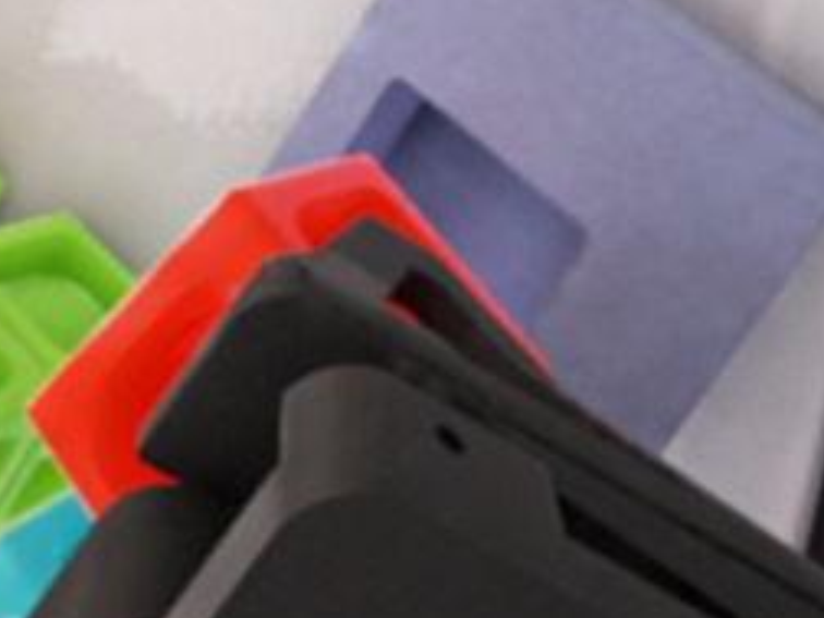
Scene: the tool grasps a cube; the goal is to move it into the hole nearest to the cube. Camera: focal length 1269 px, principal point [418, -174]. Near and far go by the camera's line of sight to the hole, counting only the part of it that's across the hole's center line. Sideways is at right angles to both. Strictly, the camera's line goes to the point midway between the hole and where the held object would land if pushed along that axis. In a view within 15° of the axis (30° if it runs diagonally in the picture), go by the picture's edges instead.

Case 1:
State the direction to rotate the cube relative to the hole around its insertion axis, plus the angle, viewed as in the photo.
counterclockwise, 9.7°
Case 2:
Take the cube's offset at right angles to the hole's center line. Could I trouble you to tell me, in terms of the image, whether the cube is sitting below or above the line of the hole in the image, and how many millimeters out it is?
Below, 10 mm
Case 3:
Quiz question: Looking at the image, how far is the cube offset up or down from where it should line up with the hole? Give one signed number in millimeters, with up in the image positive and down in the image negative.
-10 mm
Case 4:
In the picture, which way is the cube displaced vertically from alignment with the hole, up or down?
Down
